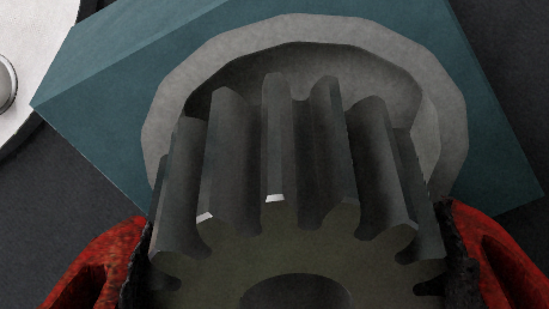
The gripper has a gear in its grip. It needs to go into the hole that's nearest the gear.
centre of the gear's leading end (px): (289, 175)
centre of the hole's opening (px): (307, 155)
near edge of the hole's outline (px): (301, 41)
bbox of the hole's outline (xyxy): [172, 42, 439, 246]
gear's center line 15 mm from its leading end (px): (292, 248)
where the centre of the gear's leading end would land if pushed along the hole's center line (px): (288, 158)
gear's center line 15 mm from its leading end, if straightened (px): (292, 248)
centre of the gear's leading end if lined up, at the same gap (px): (308, 172)
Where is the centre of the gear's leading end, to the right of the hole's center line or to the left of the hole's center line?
left
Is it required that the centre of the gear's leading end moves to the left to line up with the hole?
no
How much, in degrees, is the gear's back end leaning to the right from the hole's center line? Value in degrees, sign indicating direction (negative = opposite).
0.0
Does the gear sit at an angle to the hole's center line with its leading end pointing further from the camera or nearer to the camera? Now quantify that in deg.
0.0 degrees
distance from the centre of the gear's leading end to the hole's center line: 3.3 mm
